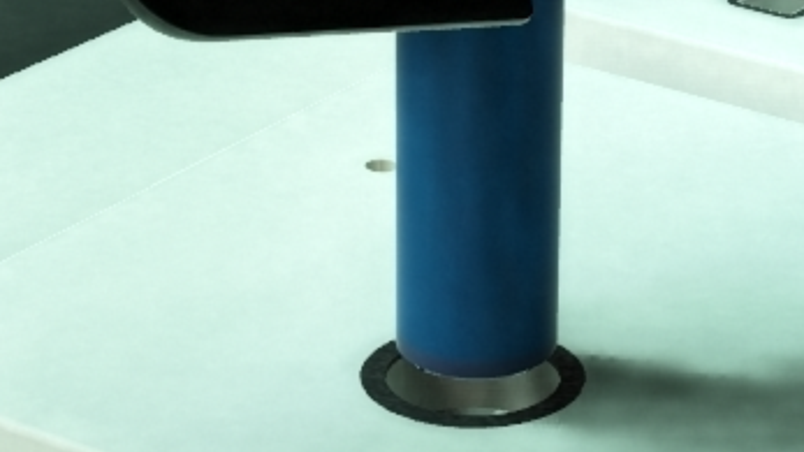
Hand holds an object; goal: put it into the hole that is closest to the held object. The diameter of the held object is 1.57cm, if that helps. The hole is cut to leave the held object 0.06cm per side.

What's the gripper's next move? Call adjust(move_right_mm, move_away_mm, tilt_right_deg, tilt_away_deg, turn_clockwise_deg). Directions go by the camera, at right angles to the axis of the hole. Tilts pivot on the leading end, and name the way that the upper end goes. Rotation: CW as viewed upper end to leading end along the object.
adjust(-0.3, 0.1, 0, 1, 0)
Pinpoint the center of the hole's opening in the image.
(473, 374)
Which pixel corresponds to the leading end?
(476, 344)
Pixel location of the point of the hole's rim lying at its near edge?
(472, 416)
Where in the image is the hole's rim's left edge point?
(384, 374)
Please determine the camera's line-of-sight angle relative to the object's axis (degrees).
62.2
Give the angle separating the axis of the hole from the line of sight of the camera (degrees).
62.9
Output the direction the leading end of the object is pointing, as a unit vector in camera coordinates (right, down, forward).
[-0.05, 0.91, 0.42]
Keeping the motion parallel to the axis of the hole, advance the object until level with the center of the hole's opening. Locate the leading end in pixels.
(476, 375)
